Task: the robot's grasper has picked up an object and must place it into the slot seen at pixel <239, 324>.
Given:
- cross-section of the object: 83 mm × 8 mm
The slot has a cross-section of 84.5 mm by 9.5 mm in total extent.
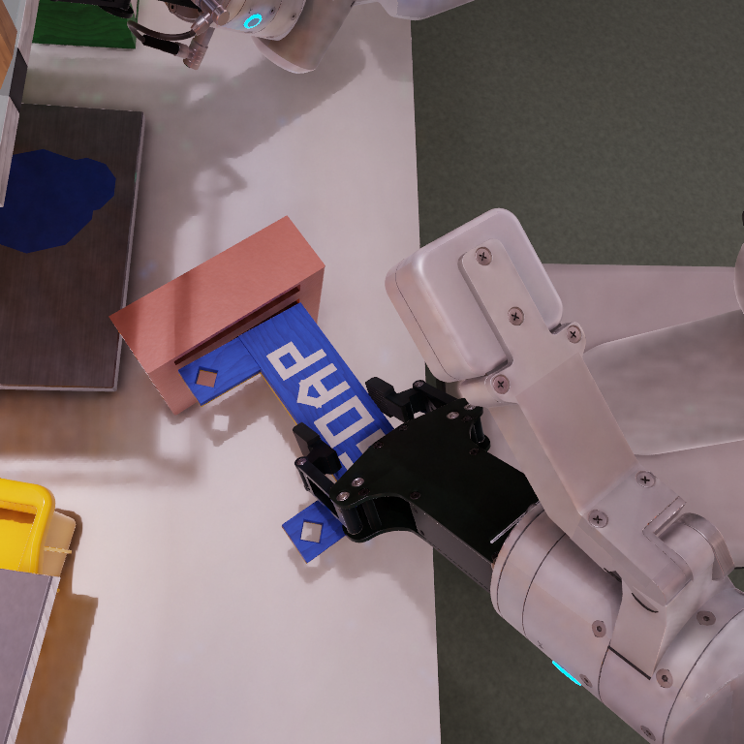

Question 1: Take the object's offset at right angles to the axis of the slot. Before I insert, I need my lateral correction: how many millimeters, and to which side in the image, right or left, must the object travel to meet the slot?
3.4 mm, right

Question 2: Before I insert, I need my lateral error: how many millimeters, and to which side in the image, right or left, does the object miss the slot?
3.4 mm, left

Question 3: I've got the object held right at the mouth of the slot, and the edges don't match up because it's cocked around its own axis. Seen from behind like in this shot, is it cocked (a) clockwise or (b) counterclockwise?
a

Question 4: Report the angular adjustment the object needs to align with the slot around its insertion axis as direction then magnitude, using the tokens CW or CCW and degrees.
CCW 6

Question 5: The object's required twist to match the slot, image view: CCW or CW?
CCW

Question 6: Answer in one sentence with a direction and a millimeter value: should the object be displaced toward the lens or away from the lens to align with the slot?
It should be displaced 9.4 mm toward the lens.

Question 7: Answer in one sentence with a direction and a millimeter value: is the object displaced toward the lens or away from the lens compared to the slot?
It is displaced 9.4 mm away from the lens.

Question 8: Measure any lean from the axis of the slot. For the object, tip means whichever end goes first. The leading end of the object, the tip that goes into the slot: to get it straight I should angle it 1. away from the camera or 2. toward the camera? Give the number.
2
